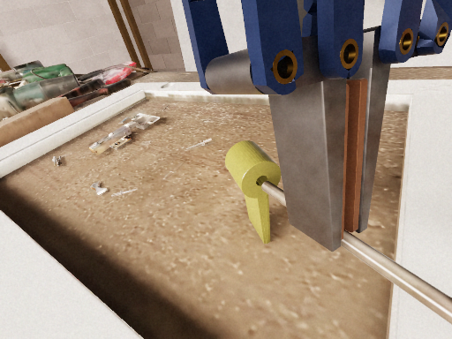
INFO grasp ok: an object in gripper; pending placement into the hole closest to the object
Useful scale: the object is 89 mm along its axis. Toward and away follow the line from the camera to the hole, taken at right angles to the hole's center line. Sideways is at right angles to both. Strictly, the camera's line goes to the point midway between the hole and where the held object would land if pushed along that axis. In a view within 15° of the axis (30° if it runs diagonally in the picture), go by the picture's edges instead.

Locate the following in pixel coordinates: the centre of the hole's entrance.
(261, 180)
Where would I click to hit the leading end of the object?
(265, 185)
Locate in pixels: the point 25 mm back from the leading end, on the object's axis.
(300, 208)
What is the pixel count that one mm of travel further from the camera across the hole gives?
1.2
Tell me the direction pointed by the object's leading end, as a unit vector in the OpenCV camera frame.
[-0.49, -0.37, 0.79]
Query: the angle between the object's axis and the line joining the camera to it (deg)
48°
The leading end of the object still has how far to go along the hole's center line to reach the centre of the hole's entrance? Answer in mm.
9.2 mm
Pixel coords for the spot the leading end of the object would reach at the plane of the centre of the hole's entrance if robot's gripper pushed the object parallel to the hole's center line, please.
(257, 176)
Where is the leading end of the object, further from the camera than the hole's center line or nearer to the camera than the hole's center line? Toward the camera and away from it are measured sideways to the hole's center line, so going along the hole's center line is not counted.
Nearer
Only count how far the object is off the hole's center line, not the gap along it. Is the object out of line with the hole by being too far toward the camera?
Yes
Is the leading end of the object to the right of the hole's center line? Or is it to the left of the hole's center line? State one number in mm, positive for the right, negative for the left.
-0.1
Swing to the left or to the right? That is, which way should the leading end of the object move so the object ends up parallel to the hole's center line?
Right
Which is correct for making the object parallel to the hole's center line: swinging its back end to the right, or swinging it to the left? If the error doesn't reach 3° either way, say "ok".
Left
